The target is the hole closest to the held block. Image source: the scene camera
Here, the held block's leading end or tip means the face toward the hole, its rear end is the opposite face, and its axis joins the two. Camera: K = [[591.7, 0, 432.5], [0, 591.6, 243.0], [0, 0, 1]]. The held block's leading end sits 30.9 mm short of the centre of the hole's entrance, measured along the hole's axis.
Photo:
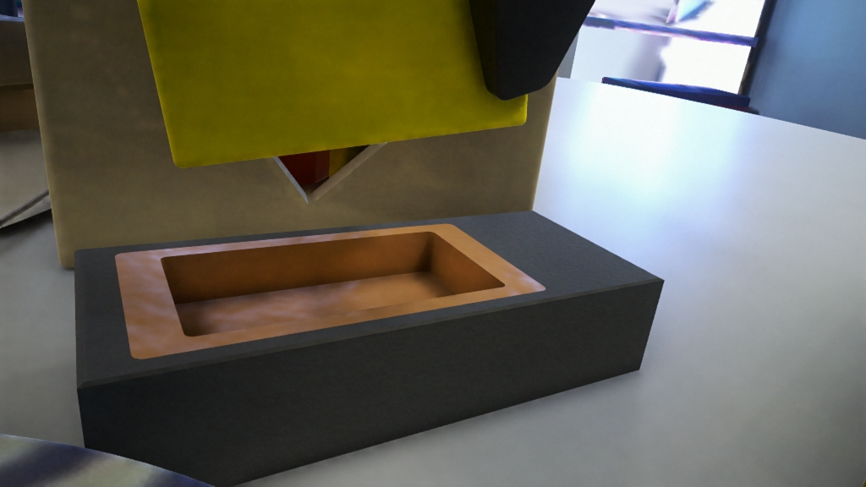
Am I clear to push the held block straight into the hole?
No. Swing the held block's rear end 7 degrees right and 6 degrees farther from the camera, pivoting on its leading end. Turn it 6 degrees counterclockwise, as seen from its rear end. Then guide it straight in.

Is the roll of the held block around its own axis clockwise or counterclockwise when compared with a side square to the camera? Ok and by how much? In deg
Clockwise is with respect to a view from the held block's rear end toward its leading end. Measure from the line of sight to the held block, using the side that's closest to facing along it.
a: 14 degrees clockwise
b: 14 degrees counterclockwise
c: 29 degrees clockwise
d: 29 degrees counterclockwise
b

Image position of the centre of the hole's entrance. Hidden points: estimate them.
[337, 272]

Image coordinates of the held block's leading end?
[346, 121]

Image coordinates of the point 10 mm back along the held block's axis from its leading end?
[342, 66]

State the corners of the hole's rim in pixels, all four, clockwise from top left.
[159, 257], [432, 230], [507, 286], [184, 338]

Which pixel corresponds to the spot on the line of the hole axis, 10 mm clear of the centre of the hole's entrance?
[339, 226]

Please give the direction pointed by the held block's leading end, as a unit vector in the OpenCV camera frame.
[0.00, 0.88, 0.48]

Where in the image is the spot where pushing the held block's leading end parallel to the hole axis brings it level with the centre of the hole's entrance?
[338, 272]

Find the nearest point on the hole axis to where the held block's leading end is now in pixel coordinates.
[345, 121]

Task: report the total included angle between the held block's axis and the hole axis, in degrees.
9
